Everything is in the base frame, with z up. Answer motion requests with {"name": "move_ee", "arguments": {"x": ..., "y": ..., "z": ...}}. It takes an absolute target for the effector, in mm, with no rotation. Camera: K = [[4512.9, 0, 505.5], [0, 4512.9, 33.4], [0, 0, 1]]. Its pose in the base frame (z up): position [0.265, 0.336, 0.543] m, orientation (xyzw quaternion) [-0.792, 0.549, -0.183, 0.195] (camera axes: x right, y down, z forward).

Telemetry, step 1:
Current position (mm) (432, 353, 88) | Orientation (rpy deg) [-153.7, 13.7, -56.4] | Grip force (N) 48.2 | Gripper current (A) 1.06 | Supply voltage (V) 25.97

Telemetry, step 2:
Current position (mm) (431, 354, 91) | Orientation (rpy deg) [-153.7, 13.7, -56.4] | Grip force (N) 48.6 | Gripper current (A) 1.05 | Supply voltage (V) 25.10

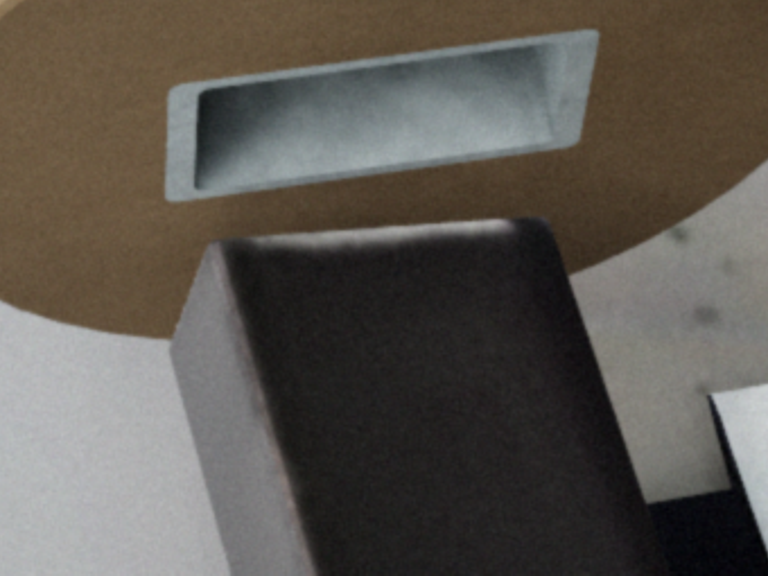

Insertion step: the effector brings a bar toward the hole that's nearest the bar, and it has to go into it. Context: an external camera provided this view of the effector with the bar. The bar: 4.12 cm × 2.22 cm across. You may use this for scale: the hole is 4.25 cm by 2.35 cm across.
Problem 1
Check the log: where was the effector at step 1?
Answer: (432, 353, 88)
